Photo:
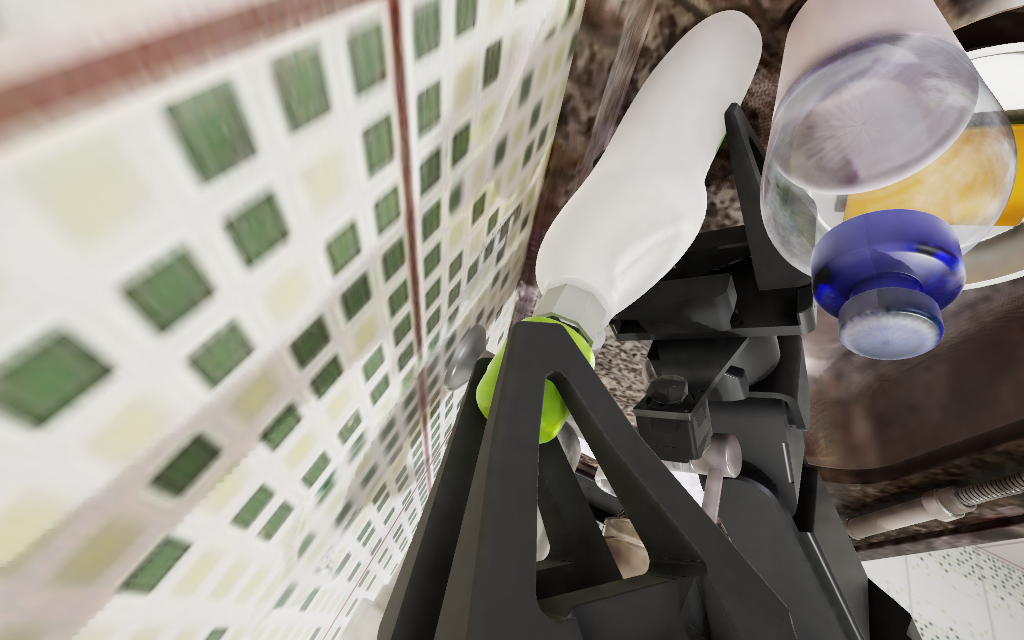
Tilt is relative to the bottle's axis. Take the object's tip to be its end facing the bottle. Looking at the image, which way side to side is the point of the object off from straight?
Right
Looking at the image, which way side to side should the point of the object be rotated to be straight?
Left
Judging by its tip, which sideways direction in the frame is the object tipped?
Right
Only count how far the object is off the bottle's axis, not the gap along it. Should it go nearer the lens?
Yes
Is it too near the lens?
No
